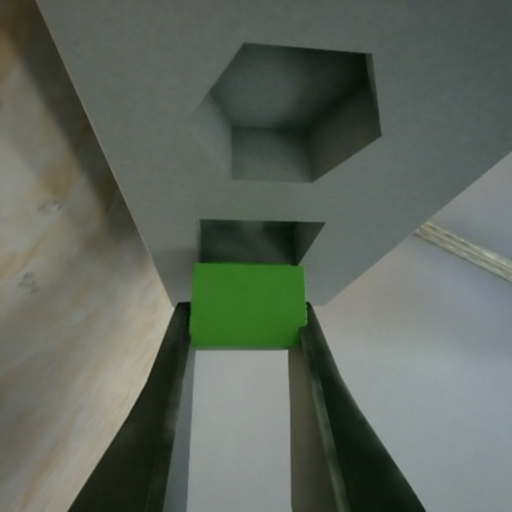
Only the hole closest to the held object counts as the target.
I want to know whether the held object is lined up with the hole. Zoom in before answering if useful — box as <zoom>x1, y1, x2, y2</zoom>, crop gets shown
<zoom>130, 160, 390, 420</zoom>
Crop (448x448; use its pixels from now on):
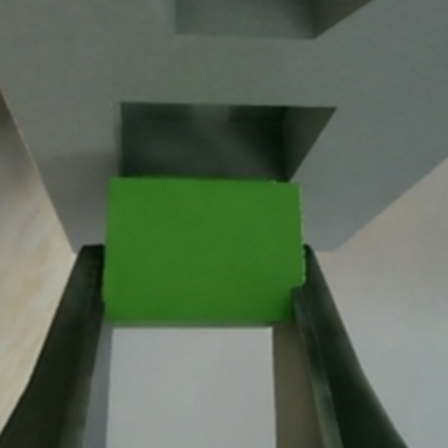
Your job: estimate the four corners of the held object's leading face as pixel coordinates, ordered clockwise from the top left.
(126, 173), (281, 178), (253, 212), (129, 209)
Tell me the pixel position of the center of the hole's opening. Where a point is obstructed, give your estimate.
(214, 150)
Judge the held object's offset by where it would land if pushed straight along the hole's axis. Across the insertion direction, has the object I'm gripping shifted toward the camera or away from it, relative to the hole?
It has shifted away from the camera.
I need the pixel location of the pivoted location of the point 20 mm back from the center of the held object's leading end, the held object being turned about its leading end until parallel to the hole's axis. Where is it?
(200, 301)
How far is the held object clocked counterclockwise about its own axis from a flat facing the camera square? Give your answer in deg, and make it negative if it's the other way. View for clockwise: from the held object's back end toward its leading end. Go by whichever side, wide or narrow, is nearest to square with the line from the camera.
-5
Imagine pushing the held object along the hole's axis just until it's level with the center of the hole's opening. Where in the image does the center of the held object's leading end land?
(197, 178)
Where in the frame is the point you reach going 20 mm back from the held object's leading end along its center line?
(197, 303)
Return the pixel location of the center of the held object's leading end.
(198, 195)
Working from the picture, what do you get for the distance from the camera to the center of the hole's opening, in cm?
10.0 cm
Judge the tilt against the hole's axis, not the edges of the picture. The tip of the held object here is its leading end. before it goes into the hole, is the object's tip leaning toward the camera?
yes
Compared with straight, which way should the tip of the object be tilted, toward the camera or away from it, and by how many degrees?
Away from the camera, 5°
